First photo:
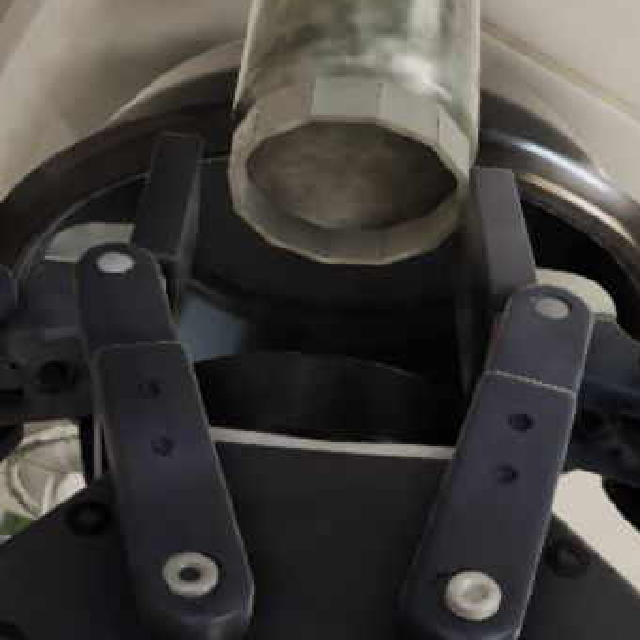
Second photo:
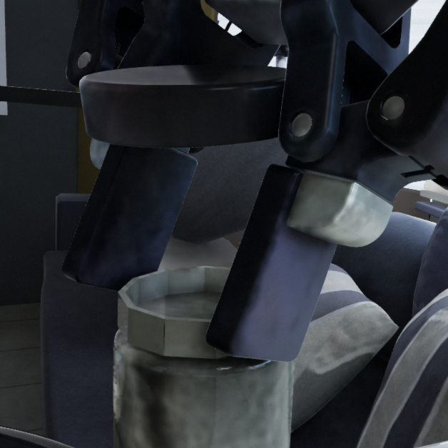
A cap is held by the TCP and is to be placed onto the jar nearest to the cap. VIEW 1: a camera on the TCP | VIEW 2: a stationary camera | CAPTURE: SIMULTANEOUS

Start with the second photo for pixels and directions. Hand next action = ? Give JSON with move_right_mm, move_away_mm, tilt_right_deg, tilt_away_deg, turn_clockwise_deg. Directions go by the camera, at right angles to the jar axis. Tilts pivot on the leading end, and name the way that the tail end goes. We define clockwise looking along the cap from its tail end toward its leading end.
{"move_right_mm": 3.2, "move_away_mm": 0.8, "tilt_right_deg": 7, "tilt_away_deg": 6, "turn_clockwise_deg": 0}
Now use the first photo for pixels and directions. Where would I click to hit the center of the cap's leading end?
(315, 410)
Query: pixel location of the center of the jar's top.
(348, 195)
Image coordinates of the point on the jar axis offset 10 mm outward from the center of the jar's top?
(343, 246)
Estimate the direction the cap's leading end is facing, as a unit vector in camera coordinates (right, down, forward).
[0.10, -0.89, 0.43]
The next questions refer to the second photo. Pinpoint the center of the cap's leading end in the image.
(200, 126)
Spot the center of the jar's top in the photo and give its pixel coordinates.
(209, 290)
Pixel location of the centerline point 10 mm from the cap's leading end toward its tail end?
(196, 78)
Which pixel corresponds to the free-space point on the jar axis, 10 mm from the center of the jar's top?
(211, 248)
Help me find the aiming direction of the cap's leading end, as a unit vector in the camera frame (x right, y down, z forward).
[0.00, 0.95, 0.32]
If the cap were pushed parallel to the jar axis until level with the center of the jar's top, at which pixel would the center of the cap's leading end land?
(194, 291)
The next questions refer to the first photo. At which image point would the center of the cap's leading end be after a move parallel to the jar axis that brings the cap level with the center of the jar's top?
(337, 205)
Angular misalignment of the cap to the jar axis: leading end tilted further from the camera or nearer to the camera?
nearer
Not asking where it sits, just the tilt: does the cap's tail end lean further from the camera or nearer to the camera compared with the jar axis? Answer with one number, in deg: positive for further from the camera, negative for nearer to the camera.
+9
